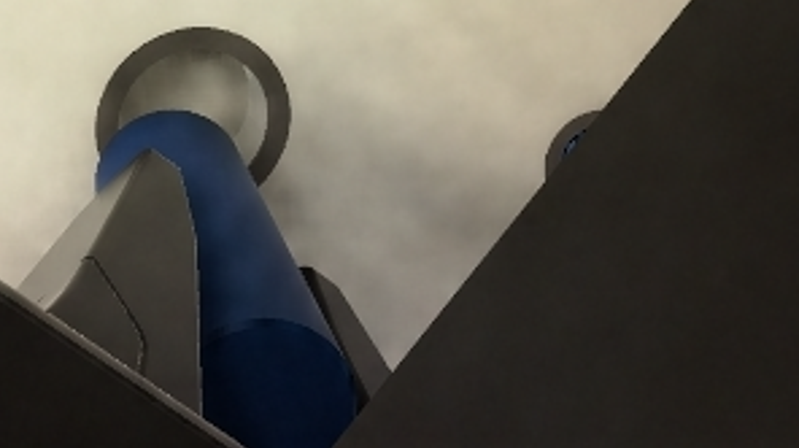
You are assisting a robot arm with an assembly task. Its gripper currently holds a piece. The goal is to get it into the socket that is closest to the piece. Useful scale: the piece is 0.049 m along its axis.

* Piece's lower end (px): x=168, y=178
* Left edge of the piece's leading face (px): x=94, y=181
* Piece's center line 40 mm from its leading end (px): x=236, y=359
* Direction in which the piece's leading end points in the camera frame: [-0.11, -0.25, 0.96]
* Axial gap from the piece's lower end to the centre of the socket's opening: 0.0015 m
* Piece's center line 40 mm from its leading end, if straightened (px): x=272, y=353
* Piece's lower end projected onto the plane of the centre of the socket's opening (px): x=165, y=173

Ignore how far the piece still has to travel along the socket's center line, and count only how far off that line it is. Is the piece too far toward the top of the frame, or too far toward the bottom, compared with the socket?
Too far toward the bottom

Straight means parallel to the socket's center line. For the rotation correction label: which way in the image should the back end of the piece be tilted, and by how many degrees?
Right, 4°

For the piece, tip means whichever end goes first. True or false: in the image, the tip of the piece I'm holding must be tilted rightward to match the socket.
False

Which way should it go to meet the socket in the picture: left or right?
Right

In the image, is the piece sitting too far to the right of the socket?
No
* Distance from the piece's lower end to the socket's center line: 0.0065 m
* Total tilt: 4°
